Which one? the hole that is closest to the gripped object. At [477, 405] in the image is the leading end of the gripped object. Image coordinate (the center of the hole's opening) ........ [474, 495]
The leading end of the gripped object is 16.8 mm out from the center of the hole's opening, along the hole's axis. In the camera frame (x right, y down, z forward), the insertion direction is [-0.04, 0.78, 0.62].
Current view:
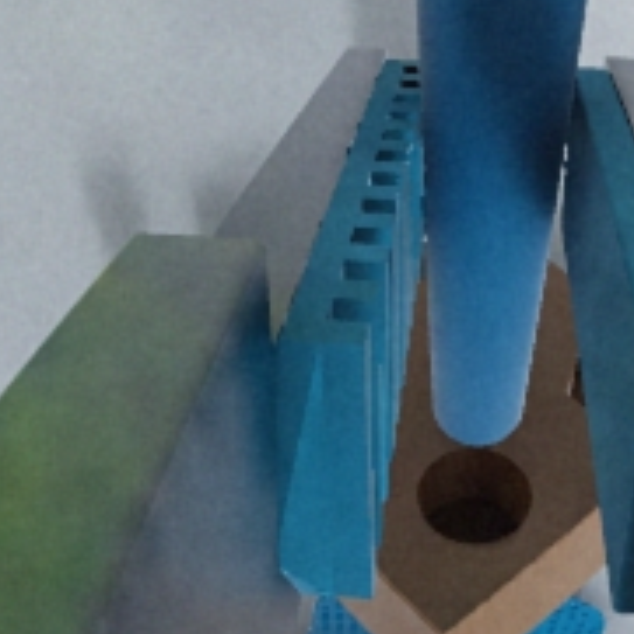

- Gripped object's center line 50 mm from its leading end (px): [489, 203]
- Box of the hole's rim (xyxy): [417, 448, 531, 544]
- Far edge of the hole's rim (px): [477, 448]
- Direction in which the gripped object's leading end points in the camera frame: [-0.02, 0.59, 0.81]
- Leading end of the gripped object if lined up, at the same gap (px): [479, 429]
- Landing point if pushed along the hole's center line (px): [473, 471]
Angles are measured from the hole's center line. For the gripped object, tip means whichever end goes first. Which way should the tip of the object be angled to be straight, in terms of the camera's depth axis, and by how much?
Toward the camera, 15°
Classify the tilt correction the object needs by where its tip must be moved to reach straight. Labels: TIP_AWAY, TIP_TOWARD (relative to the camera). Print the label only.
TIP_TOWARD
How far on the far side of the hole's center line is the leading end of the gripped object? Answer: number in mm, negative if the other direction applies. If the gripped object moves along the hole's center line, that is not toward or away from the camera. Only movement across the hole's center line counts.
4.1
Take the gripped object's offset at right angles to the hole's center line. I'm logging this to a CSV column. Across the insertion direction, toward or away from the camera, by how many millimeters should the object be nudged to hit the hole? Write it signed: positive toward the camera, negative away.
4.1
